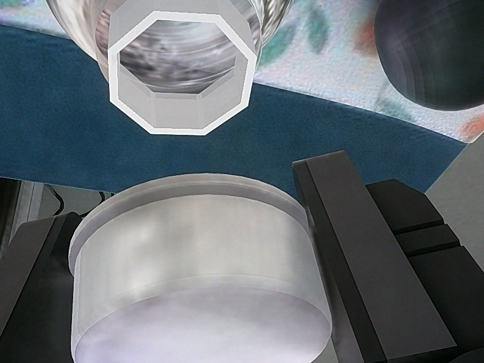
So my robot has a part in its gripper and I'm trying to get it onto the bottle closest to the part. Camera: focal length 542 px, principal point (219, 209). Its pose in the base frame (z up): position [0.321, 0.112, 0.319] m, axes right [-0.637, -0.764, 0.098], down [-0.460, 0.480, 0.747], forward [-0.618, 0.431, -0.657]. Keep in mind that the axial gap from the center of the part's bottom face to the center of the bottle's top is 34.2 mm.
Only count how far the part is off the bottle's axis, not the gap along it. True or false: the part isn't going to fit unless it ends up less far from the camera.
True
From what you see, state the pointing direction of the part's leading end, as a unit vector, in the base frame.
[0.04, -0.02, -1.00]
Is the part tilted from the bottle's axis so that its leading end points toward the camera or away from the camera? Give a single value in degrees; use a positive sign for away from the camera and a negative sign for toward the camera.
-3
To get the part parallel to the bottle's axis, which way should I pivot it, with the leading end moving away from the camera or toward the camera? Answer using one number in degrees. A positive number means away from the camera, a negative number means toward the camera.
3
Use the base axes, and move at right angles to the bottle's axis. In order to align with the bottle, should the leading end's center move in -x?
no
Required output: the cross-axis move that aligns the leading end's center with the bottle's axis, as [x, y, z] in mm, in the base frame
[2.1, -2.2, 0.0]
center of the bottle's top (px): (182, 79)
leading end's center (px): (194, 254)
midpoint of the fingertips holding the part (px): (199, 269)
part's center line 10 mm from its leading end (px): (201, 324)
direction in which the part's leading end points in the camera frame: [-0.11, -0.77, 0.62]
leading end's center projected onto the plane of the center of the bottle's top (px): (180, 94)
